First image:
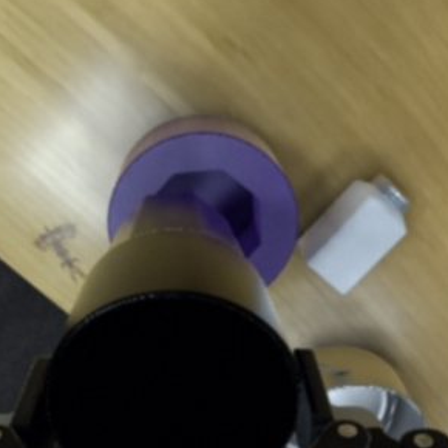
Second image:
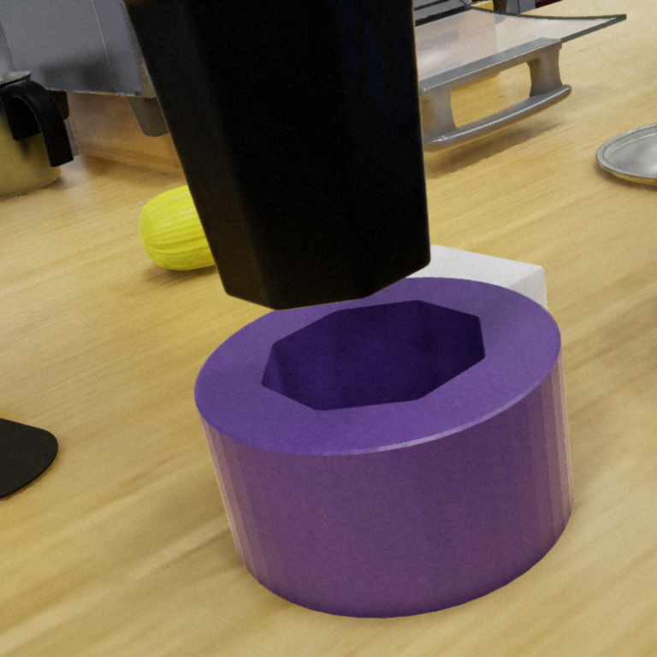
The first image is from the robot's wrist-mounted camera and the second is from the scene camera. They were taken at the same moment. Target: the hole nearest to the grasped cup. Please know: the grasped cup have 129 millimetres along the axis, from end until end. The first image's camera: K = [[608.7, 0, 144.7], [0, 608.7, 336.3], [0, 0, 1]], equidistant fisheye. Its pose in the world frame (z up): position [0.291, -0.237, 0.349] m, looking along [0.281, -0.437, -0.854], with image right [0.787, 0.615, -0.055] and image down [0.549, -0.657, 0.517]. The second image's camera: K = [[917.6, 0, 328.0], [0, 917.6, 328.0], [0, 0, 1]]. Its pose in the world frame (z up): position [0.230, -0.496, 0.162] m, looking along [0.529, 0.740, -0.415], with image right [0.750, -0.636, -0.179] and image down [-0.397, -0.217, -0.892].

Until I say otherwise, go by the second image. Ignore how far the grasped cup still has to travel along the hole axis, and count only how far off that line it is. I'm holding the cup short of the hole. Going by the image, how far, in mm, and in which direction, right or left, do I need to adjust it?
7 mm, right

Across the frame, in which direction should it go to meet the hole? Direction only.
right

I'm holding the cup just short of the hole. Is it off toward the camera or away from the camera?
It's off toward the camera.

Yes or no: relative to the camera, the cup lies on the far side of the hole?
No

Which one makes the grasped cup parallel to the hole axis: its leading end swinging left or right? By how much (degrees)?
1° left

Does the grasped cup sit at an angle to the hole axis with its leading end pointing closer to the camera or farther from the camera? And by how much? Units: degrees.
1° closer

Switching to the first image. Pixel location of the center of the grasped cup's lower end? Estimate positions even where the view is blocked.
(174, 242)

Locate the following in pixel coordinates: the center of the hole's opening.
(203, 226)

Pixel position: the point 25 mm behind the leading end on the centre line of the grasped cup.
(173, 263)

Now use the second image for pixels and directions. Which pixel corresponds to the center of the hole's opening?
(372, 350)

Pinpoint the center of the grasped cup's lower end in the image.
(330, 266)

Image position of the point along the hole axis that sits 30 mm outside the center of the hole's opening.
(354, 249)

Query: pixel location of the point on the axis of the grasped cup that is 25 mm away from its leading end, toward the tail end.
(310, 168)

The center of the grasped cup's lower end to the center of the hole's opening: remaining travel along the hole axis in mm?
32 mm

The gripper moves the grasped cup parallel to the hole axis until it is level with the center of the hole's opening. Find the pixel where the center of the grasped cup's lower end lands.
(351, 377)

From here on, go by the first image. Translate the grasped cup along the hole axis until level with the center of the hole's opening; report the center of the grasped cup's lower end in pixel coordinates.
(174, 219)

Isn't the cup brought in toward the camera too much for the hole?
Yes

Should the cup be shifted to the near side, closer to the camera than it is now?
No
